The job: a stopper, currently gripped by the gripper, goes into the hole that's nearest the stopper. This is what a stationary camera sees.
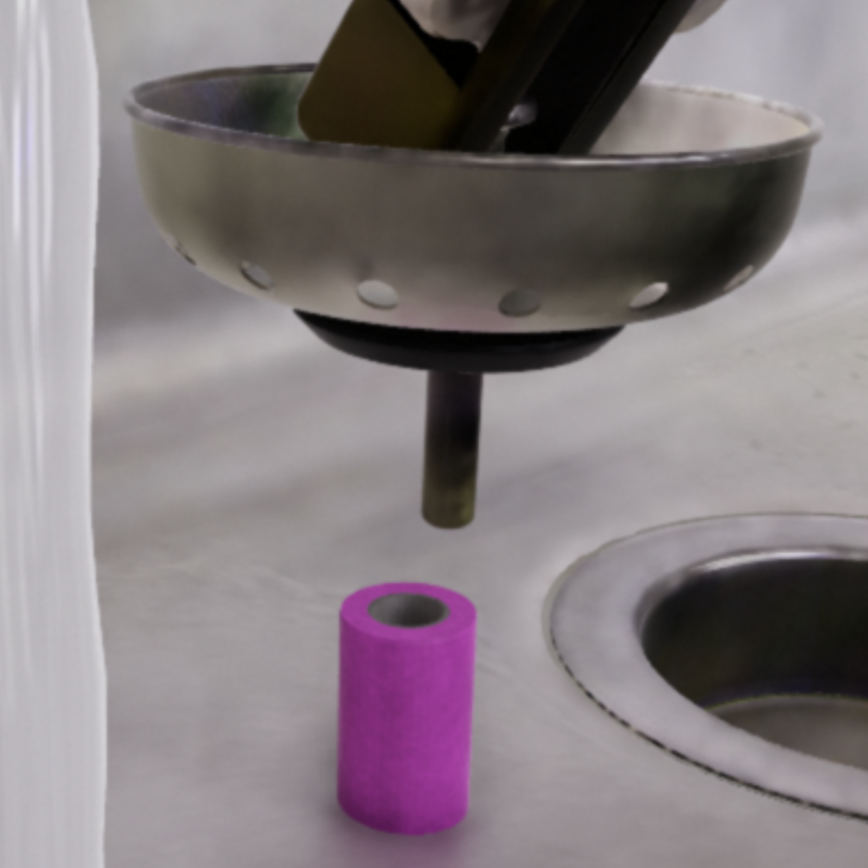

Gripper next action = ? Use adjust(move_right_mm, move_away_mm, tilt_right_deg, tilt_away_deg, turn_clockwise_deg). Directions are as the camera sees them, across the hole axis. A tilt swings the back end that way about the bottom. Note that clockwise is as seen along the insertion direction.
adjust(-4.4, -4.6, -1, 0, 0)
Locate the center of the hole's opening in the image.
[408, 610]
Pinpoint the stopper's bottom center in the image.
[447, 522]
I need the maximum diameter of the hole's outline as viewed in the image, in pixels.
72 px
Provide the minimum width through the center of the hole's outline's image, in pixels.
31 px
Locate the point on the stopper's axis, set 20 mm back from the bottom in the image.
[455, 369]
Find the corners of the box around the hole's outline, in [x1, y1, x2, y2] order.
[372, 594, 444, 626]
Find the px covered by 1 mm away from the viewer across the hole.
3.5
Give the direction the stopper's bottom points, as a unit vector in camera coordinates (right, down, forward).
[-0.03, 0.95, 0.32]
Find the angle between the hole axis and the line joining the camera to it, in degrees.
65°
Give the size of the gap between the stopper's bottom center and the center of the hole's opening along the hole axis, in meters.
0.010 m
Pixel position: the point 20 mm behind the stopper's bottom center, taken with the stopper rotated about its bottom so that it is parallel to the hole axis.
[453, 368]
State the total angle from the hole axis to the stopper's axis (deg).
1°
